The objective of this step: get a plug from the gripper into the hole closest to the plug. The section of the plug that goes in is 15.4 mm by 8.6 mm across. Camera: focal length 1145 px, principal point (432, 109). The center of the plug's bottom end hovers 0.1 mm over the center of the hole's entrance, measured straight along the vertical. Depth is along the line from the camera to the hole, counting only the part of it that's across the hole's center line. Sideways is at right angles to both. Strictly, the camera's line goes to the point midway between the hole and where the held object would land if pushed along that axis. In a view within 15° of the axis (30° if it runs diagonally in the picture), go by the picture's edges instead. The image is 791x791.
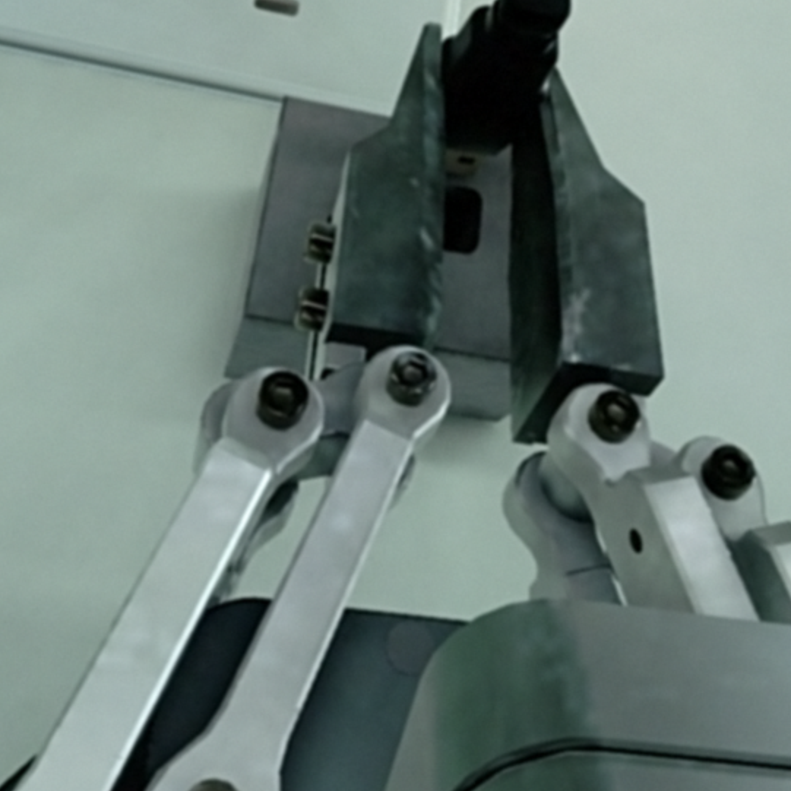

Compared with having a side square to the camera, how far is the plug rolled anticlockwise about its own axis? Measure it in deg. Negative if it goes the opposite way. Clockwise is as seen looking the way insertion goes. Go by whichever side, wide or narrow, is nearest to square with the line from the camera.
+25
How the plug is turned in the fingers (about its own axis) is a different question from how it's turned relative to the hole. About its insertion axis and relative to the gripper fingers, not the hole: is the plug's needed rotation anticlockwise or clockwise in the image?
clockwise
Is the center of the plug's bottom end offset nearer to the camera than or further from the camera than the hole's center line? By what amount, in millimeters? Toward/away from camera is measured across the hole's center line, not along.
further, 10 mm
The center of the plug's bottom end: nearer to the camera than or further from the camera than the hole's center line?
further
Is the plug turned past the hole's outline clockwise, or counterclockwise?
counterclockwise
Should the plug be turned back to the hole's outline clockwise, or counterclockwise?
clockwise
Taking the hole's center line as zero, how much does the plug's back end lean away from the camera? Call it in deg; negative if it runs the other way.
0
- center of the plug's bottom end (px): (440, 159)
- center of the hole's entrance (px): (426, 212)
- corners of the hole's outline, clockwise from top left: (375, 169), (483, 190), (477, 256), (366, 235)
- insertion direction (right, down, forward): [-0.23, 0.43, 0.87]
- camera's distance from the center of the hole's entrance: 18.7 cm
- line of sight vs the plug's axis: 27°
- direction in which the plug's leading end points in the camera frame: [-0.23, 0.42, 0.88]
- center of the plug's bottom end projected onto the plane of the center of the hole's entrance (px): (440, 159)
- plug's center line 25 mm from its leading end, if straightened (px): (480, 92)
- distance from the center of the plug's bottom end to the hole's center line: 10 mm
